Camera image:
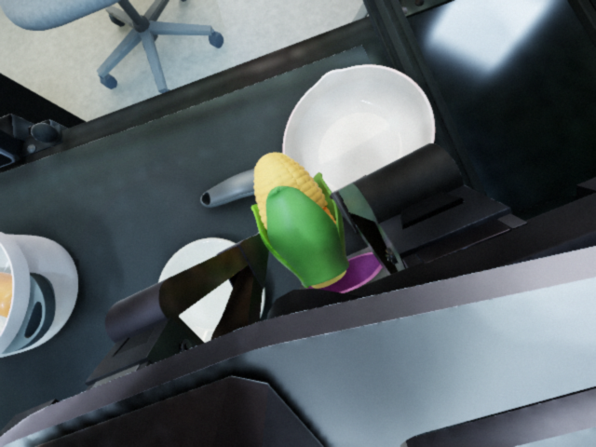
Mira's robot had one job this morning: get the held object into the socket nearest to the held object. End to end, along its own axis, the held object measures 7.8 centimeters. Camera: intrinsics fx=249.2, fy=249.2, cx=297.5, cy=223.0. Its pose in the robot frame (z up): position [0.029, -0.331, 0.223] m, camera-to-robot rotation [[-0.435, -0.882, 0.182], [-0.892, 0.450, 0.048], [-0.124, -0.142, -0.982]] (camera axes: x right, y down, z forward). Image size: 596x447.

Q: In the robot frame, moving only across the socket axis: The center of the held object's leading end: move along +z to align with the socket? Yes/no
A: No
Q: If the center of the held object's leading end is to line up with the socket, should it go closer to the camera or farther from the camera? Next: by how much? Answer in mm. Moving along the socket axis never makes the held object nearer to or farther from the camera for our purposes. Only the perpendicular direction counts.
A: Farther, 3.0 mm
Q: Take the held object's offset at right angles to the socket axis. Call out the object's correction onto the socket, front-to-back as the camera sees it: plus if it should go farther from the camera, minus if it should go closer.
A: +3.0 mm
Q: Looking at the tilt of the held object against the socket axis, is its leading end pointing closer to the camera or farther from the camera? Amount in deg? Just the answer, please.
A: Farther, 3 degrees
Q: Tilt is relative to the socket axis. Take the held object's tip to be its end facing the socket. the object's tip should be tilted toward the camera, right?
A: yes
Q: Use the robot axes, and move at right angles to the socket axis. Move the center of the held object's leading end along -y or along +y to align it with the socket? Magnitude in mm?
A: -y, 9.7 mm
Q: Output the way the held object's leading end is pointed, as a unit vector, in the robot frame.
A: [-0.96, 0.00, -0.29]
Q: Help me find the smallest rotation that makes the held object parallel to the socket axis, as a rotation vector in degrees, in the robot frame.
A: [0, 3, 0]
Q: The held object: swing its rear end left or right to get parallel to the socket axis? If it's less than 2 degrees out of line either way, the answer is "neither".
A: neither
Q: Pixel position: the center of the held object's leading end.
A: [328, 277]
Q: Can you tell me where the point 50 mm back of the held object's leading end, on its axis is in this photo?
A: [289, 200]
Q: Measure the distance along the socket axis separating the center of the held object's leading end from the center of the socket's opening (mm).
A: 3.0 mm
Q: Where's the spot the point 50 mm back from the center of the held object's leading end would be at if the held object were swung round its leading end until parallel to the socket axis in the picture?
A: [289, 200]
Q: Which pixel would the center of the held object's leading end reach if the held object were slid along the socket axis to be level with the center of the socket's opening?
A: [331, 282]
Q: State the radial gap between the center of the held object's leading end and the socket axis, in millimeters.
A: 10.2 mm
